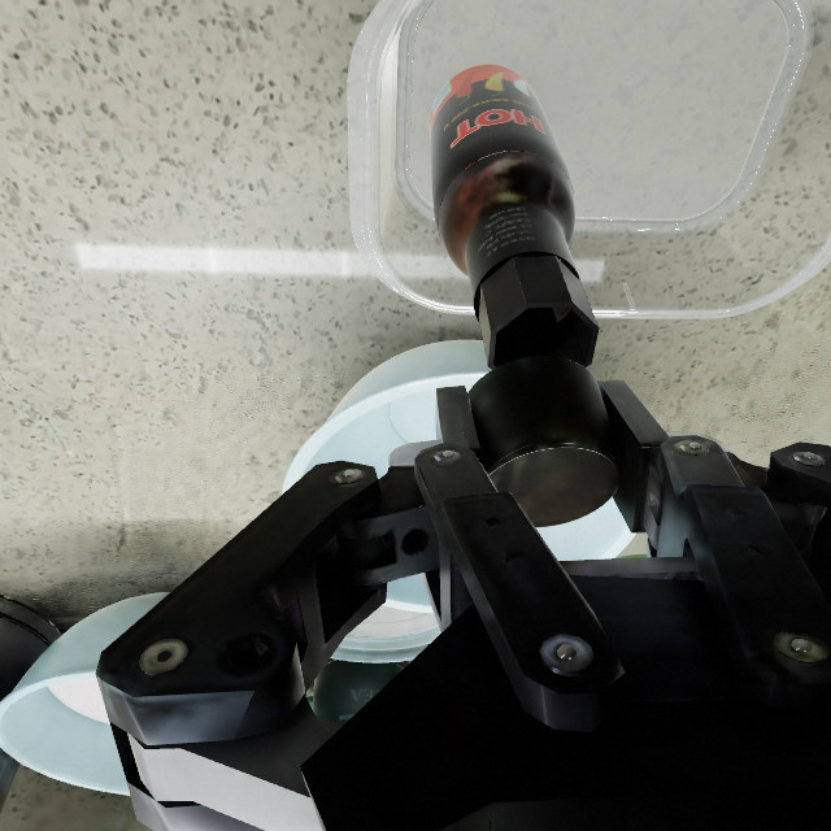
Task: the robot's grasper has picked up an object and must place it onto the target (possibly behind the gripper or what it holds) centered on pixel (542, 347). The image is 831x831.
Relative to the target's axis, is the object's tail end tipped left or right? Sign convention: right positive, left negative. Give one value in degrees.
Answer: -1.3

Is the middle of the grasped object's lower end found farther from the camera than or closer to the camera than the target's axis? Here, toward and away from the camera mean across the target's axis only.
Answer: farther

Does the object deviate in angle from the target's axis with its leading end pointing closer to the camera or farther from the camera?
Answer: closer

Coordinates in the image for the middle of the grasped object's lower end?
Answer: (529, 404)

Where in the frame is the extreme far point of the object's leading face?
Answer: (541, 445)

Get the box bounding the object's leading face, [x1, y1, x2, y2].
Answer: [461, 354, 598, 447]

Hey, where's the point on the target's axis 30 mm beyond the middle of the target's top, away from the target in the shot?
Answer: (566, 430)

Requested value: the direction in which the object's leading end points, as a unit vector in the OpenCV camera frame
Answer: [-0.05, -0.75, 0.66]

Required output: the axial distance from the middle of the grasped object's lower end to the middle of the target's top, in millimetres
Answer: 11.6

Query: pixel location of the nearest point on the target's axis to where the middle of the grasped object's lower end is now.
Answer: (550, 377)

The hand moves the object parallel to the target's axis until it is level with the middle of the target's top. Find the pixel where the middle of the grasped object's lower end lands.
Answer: (522, 374)

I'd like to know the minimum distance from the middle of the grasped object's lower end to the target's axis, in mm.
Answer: 9.6
